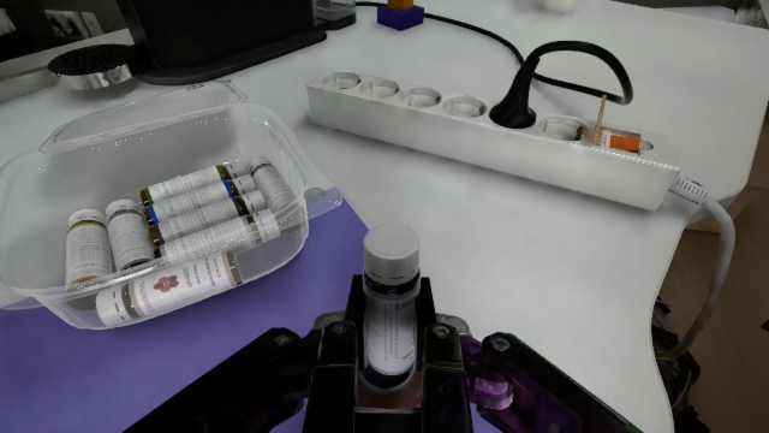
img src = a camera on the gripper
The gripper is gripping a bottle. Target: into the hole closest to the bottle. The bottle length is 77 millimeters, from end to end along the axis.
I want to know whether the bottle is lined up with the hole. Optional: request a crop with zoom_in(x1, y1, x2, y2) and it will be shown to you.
zoom_in(320, 190, 530, 400)
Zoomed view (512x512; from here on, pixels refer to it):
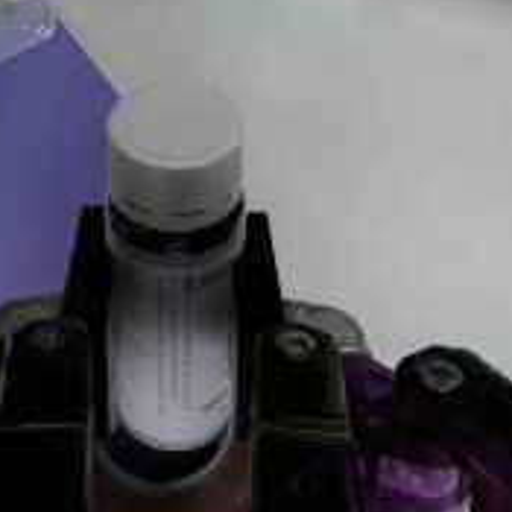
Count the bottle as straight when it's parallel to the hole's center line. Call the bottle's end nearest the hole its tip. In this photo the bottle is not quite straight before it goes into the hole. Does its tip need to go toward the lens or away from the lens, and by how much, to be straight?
Away from the lens, 7°
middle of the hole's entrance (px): (163, 415)
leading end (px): (174, 408)
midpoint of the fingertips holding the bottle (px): (175, 255)
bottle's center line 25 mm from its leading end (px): (174, 331)
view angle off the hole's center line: 26°
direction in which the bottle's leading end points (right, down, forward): [0.01, 0.80, 0.61]
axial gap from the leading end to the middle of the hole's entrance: 2.2 mm
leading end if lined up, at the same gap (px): (163, 410)
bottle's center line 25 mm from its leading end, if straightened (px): (176, 344)
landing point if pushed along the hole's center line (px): (174, 413)
